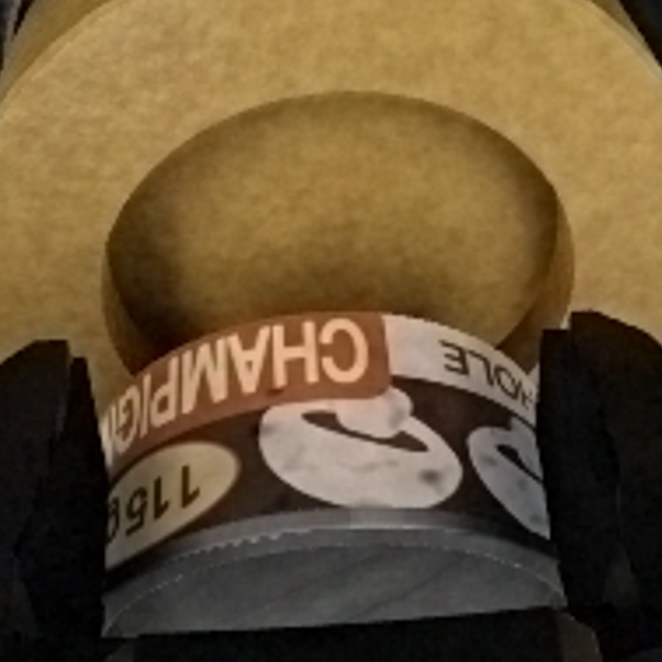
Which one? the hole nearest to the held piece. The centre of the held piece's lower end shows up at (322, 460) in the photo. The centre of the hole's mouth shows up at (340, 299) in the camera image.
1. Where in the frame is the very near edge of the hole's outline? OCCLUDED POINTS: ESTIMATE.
(322, 92)

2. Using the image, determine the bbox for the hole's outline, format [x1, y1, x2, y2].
[99, 92, 575, 458]

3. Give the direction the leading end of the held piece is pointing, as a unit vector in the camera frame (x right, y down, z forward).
[-0.04, -0.69, 0.72]

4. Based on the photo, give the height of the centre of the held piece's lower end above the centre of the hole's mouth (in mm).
11 mm

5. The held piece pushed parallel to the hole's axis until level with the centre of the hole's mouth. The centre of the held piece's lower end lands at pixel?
(318, 402)

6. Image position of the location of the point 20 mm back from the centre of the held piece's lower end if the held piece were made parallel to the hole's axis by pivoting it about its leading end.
(331, 576)

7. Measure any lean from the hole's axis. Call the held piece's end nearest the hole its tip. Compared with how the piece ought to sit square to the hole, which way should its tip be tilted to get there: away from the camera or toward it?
Away from the camera

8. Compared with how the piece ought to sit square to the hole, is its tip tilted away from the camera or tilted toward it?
Toward it

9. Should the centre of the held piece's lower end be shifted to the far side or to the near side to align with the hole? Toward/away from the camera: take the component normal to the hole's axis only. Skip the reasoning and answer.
near side

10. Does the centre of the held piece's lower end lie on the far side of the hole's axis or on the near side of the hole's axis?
far side
